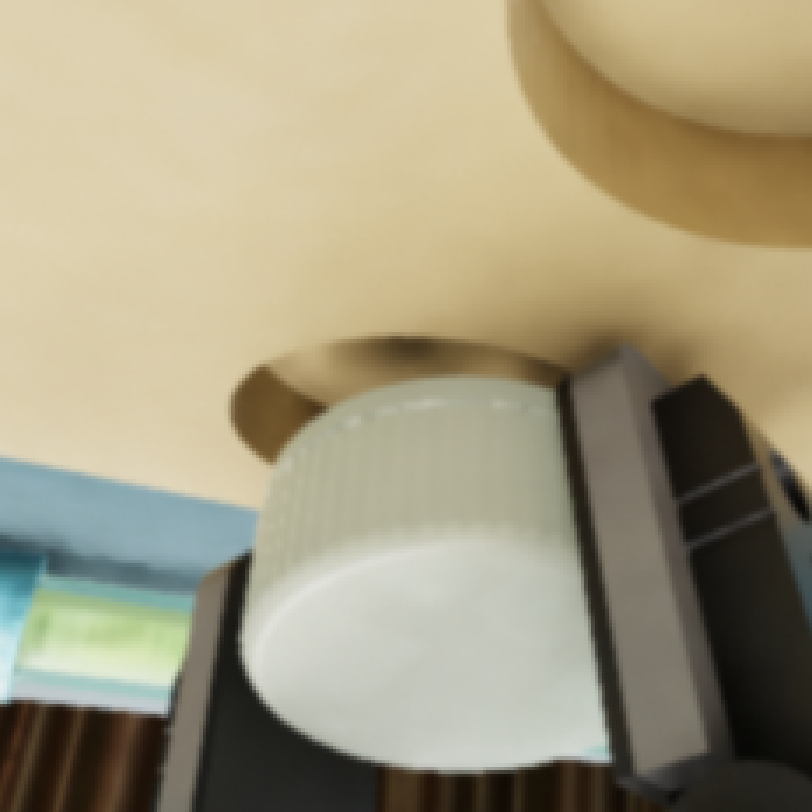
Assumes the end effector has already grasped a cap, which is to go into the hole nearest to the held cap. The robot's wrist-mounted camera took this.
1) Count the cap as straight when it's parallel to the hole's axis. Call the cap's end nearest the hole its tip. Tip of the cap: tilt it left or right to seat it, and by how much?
Right by 3°
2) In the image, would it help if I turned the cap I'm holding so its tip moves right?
Yes
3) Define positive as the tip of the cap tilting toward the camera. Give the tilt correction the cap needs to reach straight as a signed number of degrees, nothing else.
19
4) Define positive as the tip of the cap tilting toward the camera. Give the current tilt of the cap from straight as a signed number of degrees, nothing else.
-19
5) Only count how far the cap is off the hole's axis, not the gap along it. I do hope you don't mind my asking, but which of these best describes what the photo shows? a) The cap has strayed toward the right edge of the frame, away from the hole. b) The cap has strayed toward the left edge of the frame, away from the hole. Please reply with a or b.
a
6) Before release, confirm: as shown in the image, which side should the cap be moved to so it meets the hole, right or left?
Left
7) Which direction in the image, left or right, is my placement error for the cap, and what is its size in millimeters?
Right, 3.9 mm
